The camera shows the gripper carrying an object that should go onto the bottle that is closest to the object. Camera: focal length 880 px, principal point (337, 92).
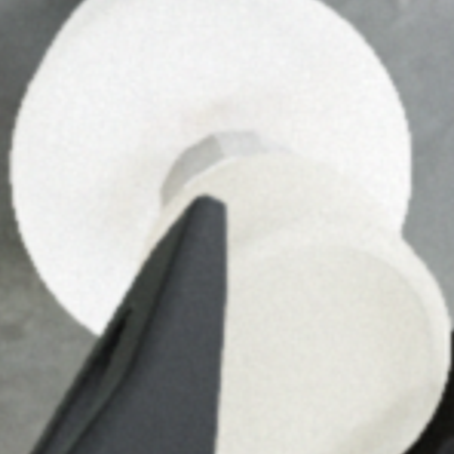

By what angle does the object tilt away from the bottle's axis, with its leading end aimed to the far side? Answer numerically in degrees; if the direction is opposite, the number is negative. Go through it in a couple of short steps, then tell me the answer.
If it were straight, the object would be seen about 25° from end-on
It's seen about 25° from end-on
Its back end leans 25 - 25 = 0°
Answer: 0
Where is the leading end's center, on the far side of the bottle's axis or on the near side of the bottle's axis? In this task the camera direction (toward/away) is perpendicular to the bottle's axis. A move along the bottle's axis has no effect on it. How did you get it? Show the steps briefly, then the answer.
Leading end at (272, 285), bottle at (248, 236)
Gap along the axis ≈ 39.9 mm
Pushed straight on, it lands at (238, 199)
Its miss has a component of 37.8 px to the near side
Scale that way ≈ 4.93 px/mm
Offset = 37.8 / 4.93 = 7.7 mm
Answer: near side
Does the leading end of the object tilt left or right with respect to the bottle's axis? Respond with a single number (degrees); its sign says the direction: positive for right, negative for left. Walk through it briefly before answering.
Leading end at (272, 285)
20 mm back along its center line: (301, 348)
If it were straight, that would be at (298, 350)
The difference has a component of 3.5 px right
At about 8.12 px/mm, that's 3.5 / 8.12 = 0.4 mm
Its back end leans asin(0.4 / 20) = 1° that way, so its leading end points left
Answer: -1
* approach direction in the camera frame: [-0.23, -0.20, 0.95]
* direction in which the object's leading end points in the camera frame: [-0.25, -0.18, 0.95]
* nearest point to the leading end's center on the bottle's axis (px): (284, 331)
